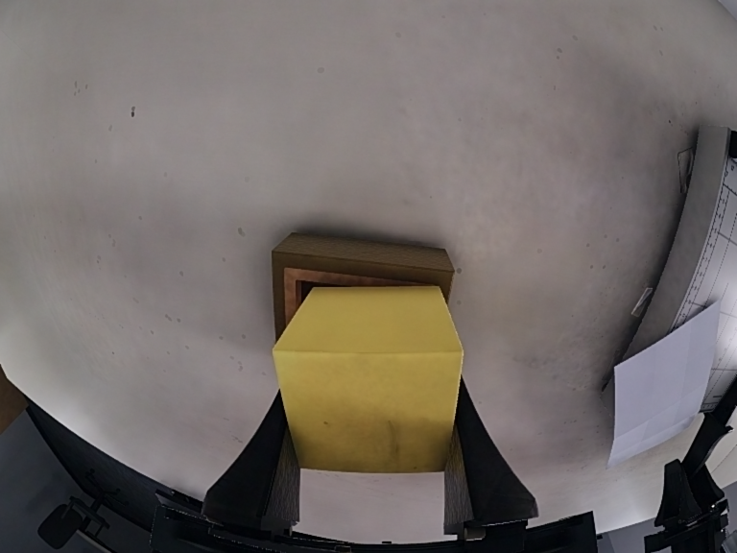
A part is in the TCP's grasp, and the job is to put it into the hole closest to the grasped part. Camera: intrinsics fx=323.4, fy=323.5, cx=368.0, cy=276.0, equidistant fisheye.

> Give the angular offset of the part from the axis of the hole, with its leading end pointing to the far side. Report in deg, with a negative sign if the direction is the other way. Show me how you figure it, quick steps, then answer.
If it were straight, the part would be seen about 35° from end-on
It's seen about 30° from end-on
Its back end leans 35 - 30 = 5° to the near side, so its leading end points to the far side
So: +5
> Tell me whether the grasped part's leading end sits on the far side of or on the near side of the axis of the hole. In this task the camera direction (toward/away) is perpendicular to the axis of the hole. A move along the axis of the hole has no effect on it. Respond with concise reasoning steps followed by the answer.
Leading end at (377, 342), hole at (353, 339)
Gap along the axis ≈ 3.2 mm
Pushed straight in, it lands at (377, 338)
Its miss has a component of 5.2 px to the near side
Scale that way ≈ 1.6 px/mm
Offset = 5.2 / 1.6 = 3.2 mm
So: Near side
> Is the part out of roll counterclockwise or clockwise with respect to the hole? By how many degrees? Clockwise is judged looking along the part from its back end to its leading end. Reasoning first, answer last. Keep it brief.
Across its leading end, its midline runs from (318, 341) to (436, 341)
Matched to the hole, that would run from (318, 334) to (435, 347)
So it's rolled about 7° counterclockwise
So: Counterclockwise, 7°
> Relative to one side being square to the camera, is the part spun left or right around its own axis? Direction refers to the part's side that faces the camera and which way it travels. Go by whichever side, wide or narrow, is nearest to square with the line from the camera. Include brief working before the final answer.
Across its leading end, its midline runs from (318, 341) to (436, 341)
Square to the camera, that would run from (318, 336) to (436, 346)
So it's rolled about 6° left
So: Left
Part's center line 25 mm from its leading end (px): (374, 370)
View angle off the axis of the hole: 35°
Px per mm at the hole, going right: 1.9
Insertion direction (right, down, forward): [0.08, -0.39, 0.92]
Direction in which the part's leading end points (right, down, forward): [0.07, -0.31, 0.95]
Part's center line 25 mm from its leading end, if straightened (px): (373, 374)
